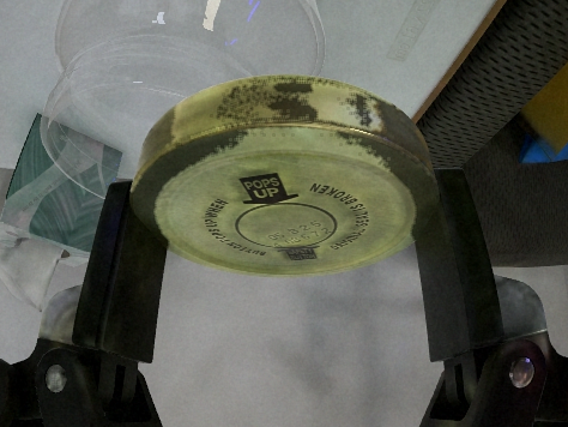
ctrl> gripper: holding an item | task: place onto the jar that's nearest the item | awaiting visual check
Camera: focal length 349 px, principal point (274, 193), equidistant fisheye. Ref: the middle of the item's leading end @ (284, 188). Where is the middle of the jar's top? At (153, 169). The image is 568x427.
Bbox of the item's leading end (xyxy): [141, 72, 429, 245]
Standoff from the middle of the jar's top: 4.6 mm
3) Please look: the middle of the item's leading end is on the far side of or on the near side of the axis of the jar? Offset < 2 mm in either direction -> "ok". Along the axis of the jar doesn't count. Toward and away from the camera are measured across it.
Near side
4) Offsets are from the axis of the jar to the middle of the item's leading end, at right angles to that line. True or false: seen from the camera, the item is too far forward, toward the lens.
True
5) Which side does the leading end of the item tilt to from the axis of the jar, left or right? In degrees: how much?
1° right
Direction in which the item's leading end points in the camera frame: [0.02, -0.85, 0.53]
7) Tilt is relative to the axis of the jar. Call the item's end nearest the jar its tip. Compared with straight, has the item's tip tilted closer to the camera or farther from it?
Farther from the camera.
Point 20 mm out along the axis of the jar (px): (139, 248)
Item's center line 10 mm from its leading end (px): (284, 227)
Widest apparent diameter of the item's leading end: 289 px
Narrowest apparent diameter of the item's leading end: 172 px
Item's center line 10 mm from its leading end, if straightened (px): (284, 229)
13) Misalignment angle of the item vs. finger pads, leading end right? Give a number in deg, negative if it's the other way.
0
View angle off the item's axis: 57°
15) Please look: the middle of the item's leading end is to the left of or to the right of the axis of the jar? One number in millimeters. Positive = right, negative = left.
31.3
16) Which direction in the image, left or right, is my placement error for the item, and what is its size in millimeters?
Right, 31.3 mm
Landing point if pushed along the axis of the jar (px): (284, 170)
